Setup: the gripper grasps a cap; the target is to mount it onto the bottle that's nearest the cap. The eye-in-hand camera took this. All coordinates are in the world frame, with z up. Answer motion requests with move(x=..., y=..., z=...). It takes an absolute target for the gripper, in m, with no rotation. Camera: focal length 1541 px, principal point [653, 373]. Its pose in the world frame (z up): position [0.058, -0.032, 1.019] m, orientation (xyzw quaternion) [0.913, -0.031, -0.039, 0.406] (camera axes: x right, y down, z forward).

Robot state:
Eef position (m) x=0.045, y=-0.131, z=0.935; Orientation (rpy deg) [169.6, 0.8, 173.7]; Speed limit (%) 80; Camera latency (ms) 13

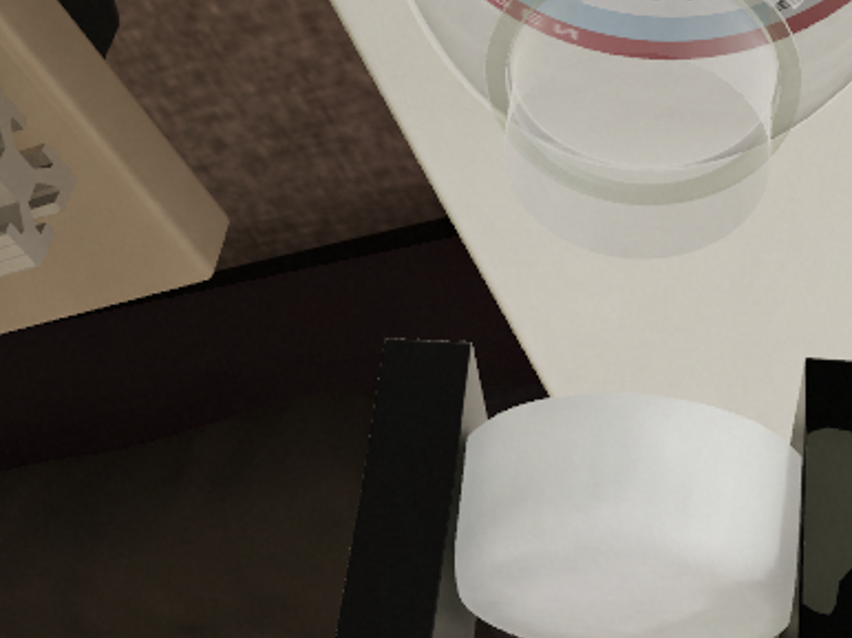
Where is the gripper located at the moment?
x=0.045, y=-0.131, z=0.935

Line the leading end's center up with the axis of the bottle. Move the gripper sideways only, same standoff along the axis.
move(x=0.045, y=-0.117, z=0.935)
